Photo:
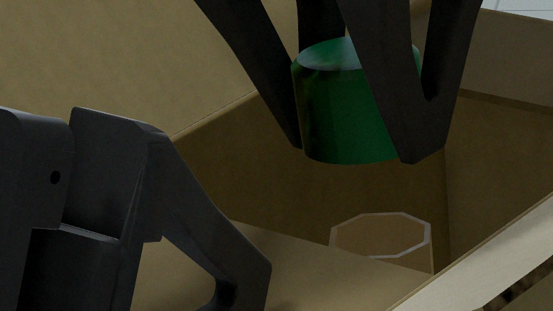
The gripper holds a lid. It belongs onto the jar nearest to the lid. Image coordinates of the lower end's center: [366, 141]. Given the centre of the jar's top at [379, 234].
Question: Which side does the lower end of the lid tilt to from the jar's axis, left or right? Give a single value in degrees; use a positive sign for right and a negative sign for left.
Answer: 3
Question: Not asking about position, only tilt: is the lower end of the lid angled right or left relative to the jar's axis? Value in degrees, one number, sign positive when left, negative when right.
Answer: -3
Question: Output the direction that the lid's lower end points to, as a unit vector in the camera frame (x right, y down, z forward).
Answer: [0.13, 0.94, 0.33]
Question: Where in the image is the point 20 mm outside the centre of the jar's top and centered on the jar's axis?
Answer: [374, 161]
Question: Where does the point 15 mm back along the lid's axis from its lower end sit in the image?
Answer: [358, 83]
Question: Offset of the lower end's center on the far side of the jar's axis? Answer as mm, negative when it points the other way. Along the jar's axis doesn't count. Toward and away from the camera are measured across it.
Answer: -1
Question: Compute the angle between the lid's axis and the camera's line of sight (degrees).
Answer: 71°
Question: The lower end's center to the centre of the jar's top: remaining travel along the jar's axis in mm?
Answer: 26 mm
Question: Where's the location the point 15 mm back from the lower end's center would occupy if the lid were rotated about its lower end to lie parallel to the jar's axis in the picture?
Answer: [362, 84]
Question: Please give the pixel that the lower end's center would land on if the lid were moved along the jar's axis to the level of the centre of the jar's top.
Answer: [373, 236]
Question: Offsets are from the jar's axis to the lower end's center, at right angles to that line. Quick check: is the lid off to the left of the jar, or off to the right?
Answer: It's off to the left.
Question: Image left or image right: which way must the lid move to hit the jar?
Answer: Image right
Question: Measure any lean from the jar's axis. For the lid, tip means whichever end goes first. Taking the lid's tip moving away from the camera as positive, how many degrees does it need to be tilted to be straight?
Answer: 5°
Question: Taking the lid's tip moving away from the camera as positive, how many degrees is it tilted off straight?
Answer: -5°
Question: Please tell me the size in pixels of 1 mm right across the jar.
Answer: 4.0
